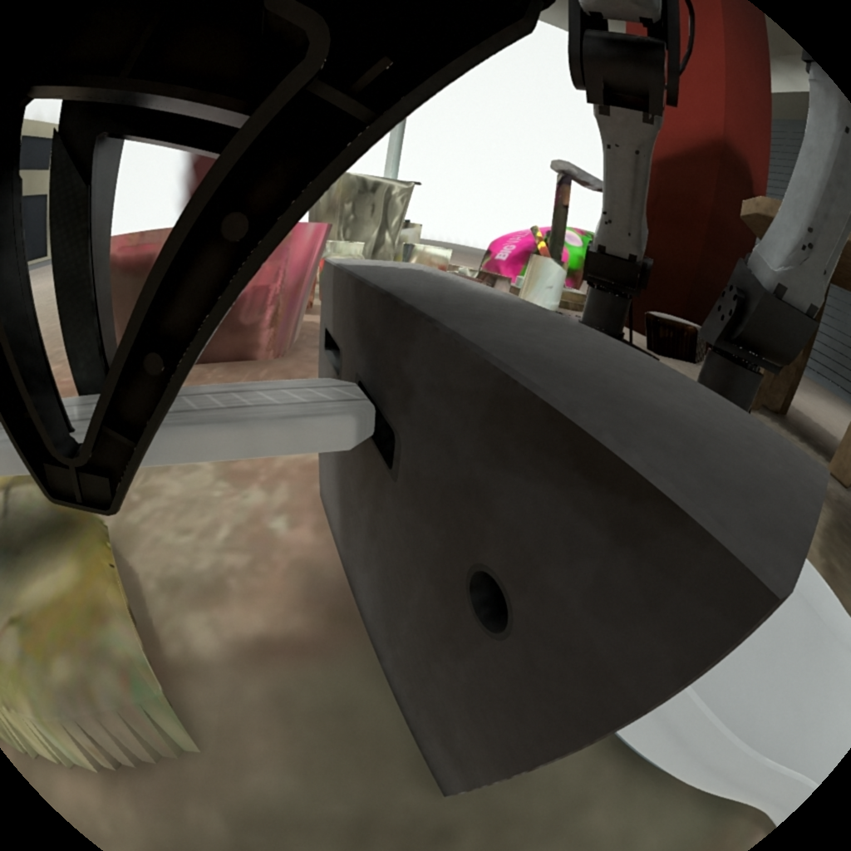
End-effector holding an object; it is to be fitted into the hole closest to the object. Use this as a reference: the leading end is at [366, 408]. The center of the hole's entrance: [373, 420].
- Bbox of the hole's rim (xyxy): [356, 377, 396, 473]
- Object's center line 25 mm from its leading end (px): [228, 417]
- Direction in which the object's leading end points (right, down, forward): [0.91, -0.07, 0.41]

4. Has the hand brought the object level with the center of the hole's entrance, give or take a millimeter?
Yes
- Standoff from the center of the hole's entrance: 0.6 mm
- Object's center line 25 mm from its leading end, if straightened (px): [228, 420]

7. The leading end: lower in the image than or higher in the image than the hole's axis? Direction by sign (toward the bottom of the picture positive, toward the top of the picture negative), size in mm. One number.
-2.3

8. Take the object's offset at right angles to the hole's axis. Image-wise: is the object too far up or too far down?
Too far up

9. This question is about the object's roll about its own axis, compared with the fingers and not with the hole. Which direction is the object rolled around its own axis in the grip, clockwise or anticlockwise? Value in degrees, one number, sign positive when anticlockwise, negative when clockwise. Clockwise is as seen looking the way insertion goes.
5

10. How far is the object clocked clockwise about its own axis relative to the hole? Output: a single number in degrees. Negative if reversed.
-6

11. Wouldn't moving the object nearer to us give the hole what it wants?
Yes

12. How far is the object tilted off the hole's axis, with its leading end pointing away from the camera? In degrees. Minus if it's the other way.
-1

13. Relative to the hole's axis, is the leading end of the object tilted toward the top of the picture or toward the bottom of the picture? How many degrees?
1° down
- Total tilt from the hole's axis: 1°
